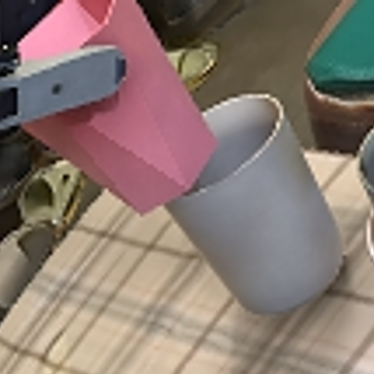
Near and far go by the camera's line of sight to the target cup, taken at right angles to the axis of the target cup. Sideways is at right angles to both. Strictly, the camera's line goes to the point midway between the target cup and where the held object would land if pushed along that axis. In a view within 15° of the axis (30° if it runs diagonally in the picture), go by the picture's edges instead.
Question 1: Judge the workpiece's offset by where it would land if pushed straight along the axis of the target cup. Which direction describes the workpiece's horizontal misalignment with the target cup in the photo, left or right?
Left
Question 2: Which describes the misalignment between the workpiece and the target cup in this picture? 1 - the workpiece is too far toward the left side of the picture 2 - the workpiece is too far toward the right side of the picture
1
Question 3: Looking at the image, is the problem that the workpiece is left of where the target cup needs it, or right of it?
It's left of it.
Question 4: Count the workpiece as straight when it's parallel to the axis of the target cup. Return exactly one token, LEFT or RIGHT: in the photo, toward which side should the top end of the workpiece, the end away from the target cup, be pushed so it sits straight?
RIGHT
